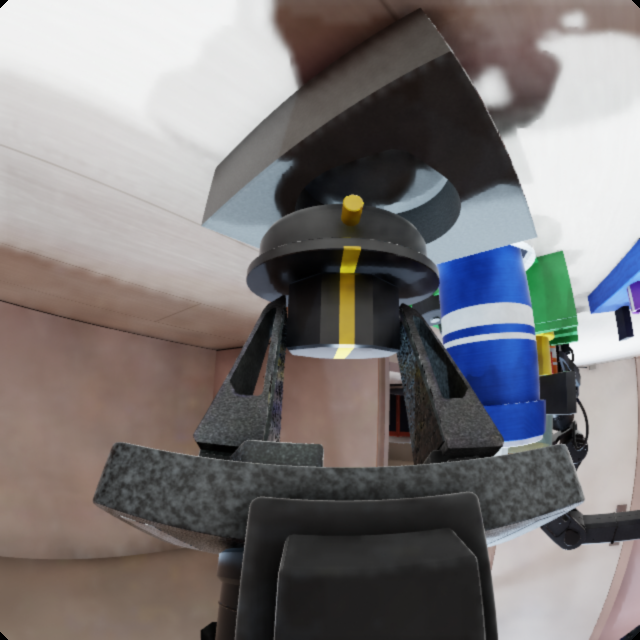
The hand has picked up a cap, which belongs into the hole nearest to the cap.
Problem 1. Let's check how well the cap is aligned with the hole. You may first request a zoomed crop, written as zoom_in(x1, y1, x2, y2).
zoom_in(100, 30, 480, 410)
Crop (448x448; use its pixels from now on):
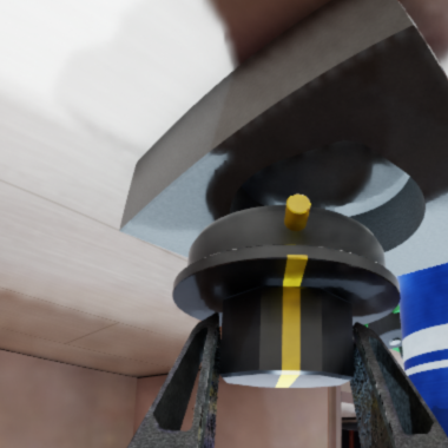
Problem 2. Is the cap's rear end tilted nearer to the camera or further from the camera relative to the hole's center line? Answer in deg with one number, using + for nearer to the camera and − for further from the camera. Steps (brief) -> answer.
Leading end at (286,254)
30 mm back along its center line: (286,335)
If it were straight, that would be at (286,334)
The difference has a component of 1.1 px further from the camera
At about 0.84 px/mm, that's 1.1 / 0.84 = 1.3 mm
Its rear end leans asin(1.3 / 30) = 2° that way, so its leading end points nearer to the camera
Answer: -2
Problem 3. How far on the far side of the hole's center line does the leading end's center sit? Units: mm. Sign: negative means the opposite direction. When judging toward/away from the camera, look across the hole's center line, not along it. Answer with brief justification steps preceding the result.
Leading end at (286,254), hole at (328,219)
Gap along the axis ≈ 21.8 mm
Pushed straight in, it lands at (286,206)
Its miss has a component of 14.2 px nearer to the camera
Scale that way ≈ 1.41 px/mm
Offset = 14.2 / 1.41 = 10.1 mm
Answer: -10.1
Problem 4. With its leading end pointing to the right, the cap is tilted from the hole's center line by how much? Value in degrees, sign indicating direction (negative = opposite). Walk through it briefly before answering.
Leading end at (286,254)
30 mm back along its center line: (286,335)
If it were straight, that would be at (286,334)
The difference has a component of 0.5 px to the left
At about 2.96 px/mm, that's 0.5 / 2.96 = 0.2 mm
Its rear end leans asin(0.2 / 30) = 0° that way
Answer: 0
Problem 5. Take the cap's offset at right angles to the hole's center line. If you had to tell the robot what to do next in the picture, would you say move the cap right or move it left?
I'd say move it right.
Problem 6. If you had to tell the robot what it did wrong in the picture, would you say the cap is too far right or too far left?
I'd say it's too far left.
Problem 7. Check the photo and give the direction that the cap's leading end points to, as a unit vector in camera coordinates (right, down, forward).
[0.03, -0.98, 0.21]
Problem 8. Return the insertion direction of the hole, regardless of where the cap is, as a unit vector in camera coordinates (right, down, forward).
[0.03, -0.97, 0.25]
